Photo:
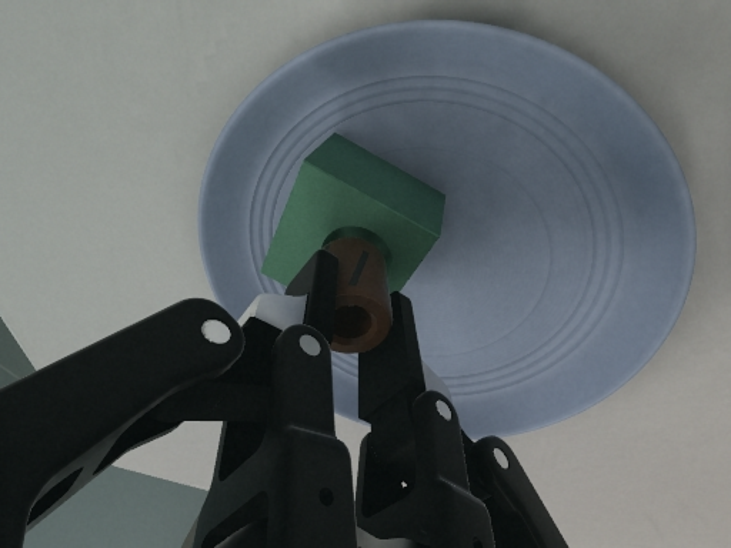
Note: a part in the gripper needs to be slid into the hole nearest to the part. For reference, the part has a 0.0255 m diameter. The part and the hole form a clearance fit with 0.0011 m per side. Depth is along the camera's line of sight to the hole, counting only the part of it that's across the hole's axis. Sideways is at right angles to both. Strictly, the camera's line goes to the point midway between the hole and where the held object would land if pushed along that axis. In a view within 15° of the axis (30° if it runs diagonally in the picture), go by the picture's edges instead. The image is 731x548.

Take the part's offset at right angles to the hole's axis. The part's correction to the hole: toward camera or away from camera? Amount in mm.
Away from camera, 1.2 mm.

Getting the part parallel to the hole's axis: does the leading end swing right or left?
right
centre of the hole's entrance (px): (356, 259)
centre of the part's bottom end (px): (350, 265)
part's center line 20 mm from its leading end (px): (350, 300)
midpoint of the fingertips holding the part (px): (349, 291)
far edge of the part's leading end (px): (338, 291)
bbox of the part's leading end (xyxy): [315, 235, 384, 292]
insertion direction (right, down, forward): [0.22, -0.55, 0.81]
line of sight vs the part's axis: 34 degrees
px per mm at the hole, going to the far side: 2.2
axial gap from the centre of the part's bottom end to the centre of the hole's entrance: 0.70 cm
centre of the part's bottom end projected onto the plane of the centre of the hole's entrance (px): (354, 255)
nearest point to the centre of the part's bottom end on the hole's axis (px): (351, 269)
